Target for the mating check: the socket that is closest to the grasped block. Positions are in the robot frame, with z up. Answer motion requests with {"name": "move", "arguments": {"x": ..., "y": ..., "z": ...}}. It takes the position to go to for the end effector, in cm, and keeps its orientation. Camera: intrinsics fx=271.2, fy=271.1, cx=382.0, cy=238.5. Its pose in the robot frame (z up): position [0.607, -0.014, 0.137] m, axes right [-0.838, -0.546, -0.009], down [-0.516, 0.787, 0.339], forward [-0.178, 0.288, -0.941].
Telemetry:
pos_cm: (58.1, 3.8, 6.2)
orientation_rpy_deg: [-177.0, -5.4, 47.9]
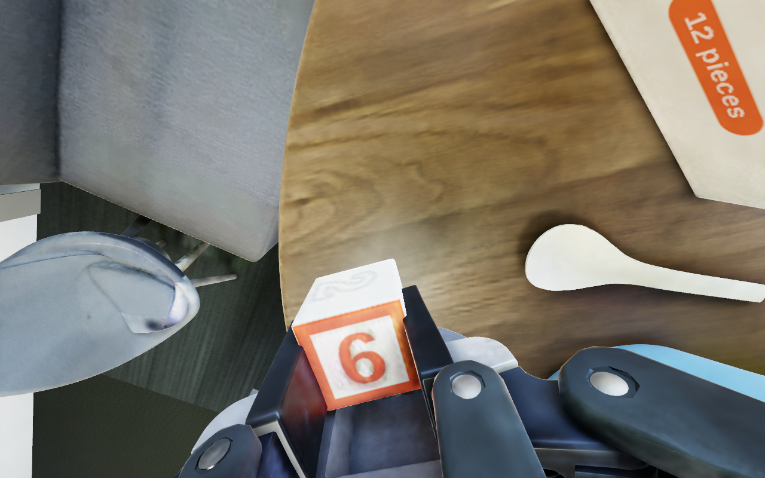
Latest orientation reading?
[-177.0, -5.4, 47.9]
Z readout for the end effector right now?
6.2 cm
